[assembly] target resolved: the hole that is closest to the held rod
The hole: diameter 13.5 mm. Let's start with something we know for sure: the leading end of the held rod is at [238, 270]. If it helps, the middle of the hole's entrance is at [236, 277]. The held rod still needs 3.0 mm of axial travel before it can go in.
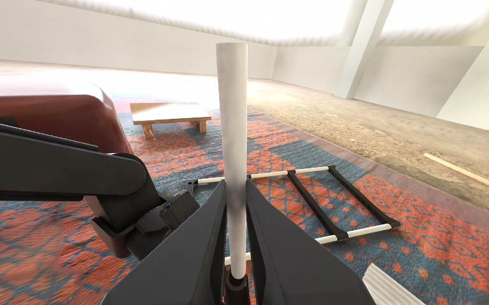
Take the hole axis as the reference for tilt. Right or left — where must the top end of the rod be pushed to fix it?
It must be pushed to the right.

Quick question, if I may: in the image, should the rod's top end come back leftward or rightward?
It should come back 6° rightward.

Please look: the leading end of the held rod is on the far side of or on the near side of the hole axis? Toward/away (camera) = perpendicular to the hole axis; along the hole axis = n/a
far side

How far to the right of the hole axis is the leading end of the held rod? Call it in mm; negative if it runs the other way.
+1
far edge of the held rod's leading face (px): [239, 263]
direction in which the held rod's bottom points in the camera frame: [0.00, 0.88, 0.48]
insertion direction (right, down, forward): [-0.11, 0.87, 0.48]
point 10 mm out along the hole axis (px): [237, 272]
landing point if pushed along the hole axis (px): [238, 272]
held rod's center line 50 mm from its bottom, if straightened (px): [244, 237]
